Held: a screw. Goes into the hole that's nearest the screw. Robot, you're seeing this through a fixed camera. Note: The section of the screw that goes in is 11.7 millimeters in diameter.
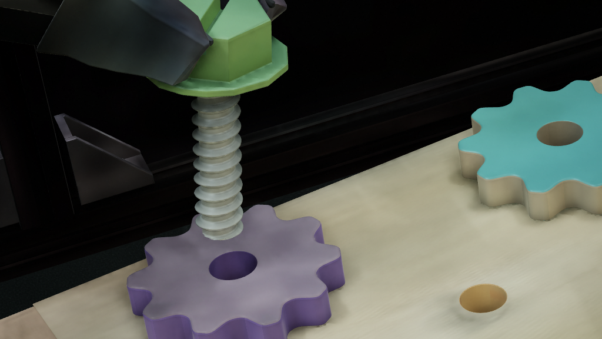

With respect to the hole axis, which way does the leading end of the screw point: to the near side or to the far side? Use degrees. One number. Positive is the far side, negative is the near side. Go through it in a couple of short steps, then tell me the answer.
If it were straight, the screw would be seen about 56° from end-on
It's seen about 59° from end-on
Its rear end leans 59 - 56 = 3° to the far side, so its leading end points to the near side
So: -3
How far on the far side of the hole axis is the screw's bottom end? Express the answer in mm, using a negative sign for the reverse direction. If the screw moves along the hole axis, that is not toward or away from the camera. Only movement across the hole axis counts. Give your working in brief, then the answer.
Leading end at [221, 229], hole at [232, 265]
Gap along the axis ≈ 10.0 mm
Pushed straight in, it lands at [228, 263]
Its miss has a component of 2.9 px to the far side
Scale that way ≈ 2.33 px/mm
Offset = 2.9 / 2.33 = 1.2 mm
So: +1.2
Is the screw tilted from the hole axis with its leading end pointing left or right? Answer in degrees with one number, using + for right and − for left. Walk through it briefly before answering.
Leading end at [221, 229]
50 mm back along its center line: [216, 45]
If it were straight, that would be at [186, 53]
The difference has a component of 30.5 px right
At about 4.32 px/mm, that's 30.5 / 4.32 = 7.1 mm
Its rear end leans asin(7.1 / 50) = 8° that way, so its leading end points left
So: -8
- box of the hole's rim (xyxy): [208, 250, 256, 279]
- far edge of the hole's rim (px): [230, 251]
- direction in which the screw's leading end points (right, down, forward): [0.01, 0.87, 0.49]
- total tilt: 8°
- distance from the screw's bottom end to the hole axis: 1.6 mm
